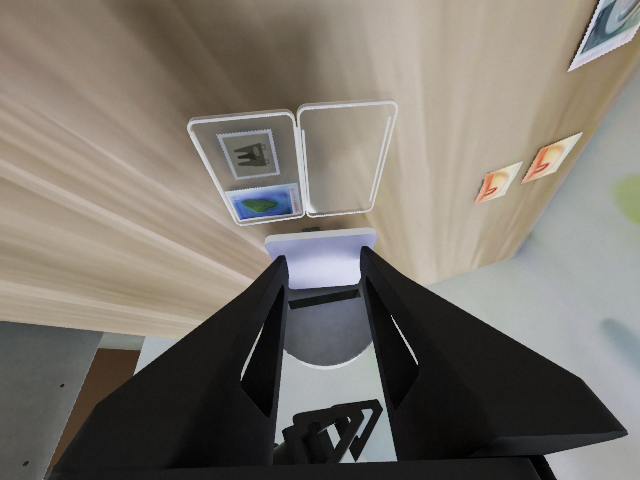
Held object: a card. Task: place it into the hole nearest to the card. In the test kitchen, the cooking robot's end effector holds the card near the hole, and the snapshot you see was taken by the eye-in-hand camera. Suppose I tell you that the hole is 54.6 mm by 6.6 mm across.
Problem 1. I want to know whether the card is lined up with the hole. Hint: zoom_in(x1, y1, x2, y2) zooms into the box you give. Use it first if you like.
zoom_in(240, 180, 400, 340)
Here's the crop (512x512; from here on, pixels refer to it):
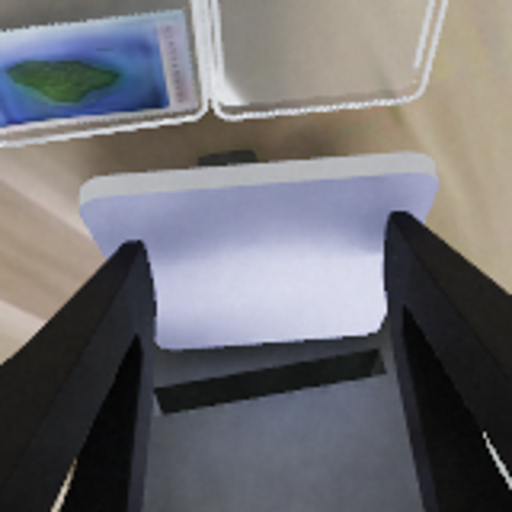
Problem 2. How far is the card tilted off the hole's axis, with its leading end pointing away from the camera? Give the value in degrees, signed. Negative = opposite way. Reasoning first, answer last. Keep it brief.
Leading end at x=268, y=335
50 mm back along its center line: x=262, y=250
If it were straight, that would be at x=268, y=215
The difference has a component of 33.1 px towards the camera
At about 4.81 px/mm, that's 33.1 / 4.81 = 6.9 mm
Its tail end leans asin(6.9 / 50) = 8° that way, so its leading end points away from the camera
Answer: 8
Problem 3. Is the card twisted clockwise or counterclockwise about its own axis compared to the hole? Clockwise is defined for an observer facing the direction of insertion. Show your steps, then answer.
Across its leading end, its midline runs from x=167, y=343 to x=369, y=327
Matched to the hole, that would run from x=168, y=354 to x=367, y=316
So it's rolled about 6° clockwise
Answer: Clockwise
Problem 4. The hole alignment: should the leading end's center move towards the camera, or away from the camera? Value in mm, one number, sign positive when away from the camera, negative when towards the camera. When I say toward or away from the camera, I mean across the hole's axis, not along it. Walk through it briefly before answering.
Leading end at x=268, y=335, hole at x=270, y=381
Gap along the axis ≈ 3.6 mm
Pushed straight in, it lands at x=268, y=341
Its miss has a component of 39.5 px away from the camera
Scale that way ≈ 4.01 px/mm
Offset = 39.5 / 4.01 = 9.9 mm
Answer: -9.9
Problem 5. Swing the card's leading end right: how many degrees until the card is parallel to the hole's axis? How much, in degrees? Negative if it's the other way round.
-1
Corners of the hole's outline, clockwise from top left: x=152, y=388, x=379, y=348, x=387, y=374, x=154, y=416
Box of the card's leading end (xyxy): [167, 320, 370, 350]
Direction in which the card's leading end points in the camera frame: [0.04, 0.48, 0.87]
